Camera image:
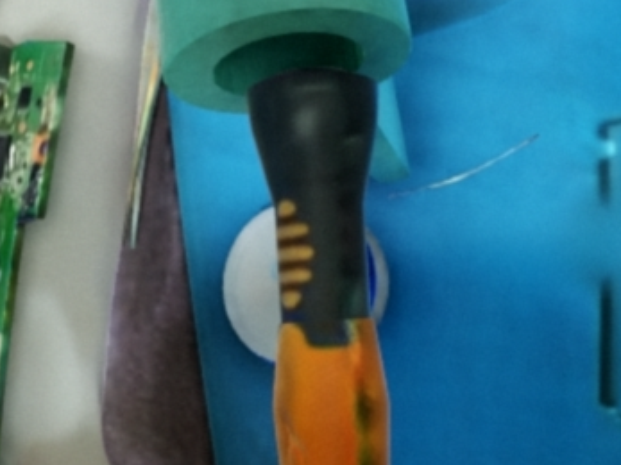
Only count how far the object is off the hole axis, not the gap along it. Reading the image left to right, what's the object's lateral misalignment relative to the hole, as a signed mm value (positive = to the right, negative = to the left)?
+2.9 mm
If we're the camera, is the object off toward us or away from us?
away from us
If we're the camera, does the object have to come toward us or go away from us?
toward us
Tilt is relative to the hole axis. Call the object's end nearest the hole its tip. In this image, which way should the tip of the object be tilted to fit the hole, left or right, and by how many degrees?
Left, 5 degrees
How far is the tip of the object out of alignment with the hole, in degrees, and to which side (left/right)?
5 degrees, right
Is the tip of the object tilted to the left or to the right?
The tip is tilted to the right.
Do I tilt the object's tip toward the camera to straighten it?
No.
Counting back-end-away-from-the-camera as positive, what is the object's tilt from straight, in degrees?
6 degrees
